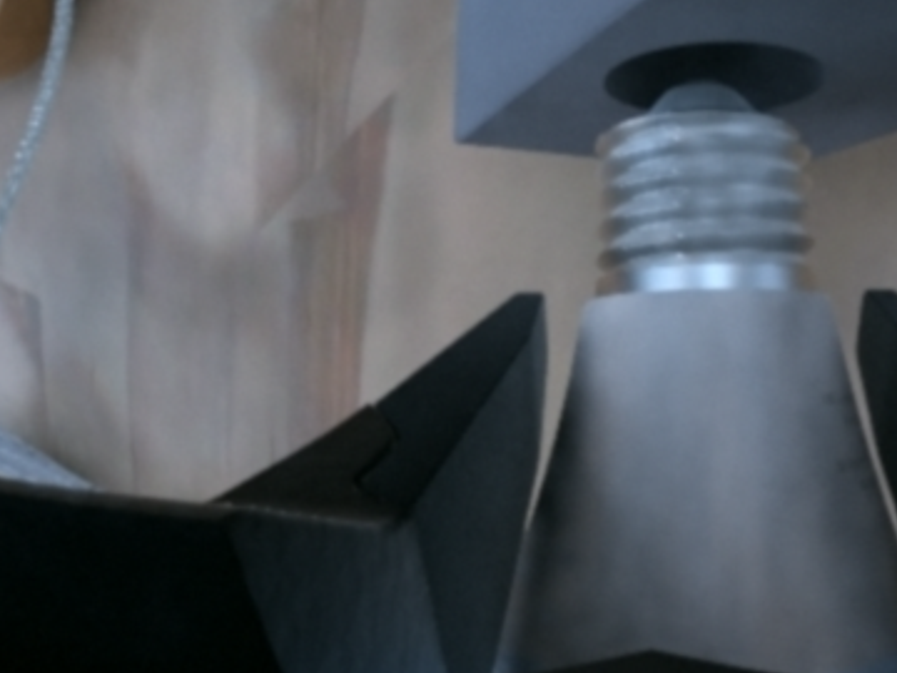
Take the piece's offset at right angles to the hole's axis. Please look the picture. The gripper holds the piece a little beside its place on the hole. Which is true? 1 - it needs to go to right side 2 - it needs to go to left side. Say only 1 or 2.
1
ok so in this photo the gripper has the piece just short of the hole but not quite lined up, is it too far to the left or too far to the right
too far to the left
